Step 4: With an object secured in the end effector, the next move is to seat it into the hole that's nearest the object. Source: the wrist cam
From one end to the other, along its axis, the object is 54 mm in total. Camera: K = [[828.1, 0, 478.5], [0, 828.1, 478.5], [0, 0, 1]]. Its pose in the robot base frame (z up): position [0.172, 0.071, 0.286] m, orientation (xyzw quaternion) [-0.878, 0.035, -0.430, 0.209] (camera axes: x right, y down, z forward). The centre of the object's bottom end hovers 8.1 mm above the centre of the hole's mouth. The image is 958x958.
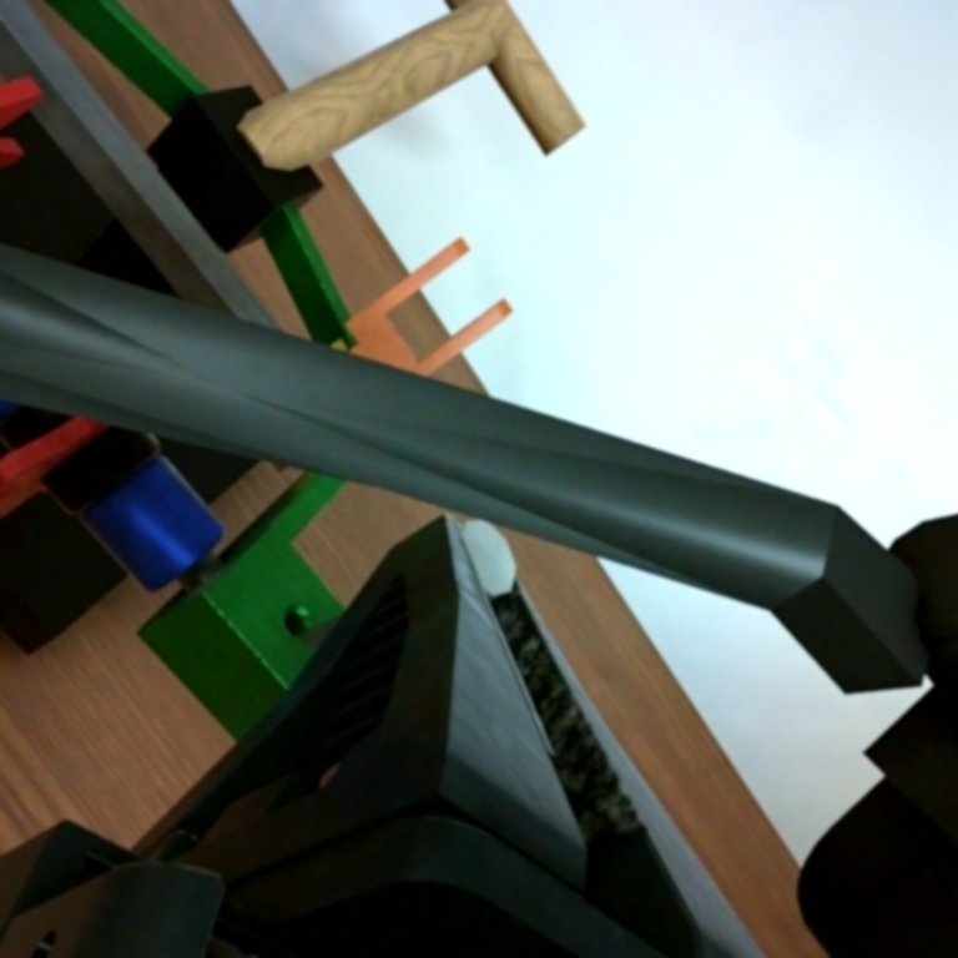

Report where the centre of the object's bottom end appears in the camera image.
x=304, y=643
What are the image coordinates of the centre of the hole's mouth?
x=297, y=621
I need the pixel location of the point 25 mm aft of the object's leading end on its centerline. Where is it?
x=381, y=607
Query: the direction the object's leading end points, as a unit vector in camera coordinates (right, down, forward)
[-0.73, 0.40, 0.56]
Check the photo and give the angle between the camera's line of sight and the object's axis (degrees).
41
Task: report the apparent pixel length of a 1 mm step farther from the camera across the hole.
3.4
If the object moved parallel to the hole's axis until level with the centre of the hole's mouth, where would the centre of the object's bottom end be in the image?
x=281, y=653
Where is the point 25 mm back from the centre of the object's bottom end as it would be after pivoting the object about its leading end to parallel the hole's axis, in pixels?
x=382, y=606
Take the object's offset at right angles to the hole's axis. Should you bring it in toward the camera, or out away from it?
Out away from it
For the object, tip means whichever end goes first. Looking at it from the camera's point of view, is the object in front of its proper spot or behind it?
front
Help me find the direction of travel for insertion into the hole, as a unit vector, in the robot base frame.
[0.00, 0.00, -1.00]
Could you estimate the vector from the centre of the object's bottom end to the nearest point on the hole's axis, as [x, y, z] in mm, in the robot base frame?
[6.0, 7.2, 0.0]
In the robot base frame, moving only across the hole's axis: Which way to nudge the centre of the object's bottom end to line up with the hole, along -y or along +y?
+y
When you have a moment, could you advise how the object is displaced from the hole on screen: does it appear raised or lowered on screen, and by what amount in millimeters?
Lowered, 4.9 mm
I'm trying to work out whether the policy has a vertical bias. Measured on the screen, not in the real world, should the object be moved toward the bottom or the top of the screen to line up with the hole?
Top
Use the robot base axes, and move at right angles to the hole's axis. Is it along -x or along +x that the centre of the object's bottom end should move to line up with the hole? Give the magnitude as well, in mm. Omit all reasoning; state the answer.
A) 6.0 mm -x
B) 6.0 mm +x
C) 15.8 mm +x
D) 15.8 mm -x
B
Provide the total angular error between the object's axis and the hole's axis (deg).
1
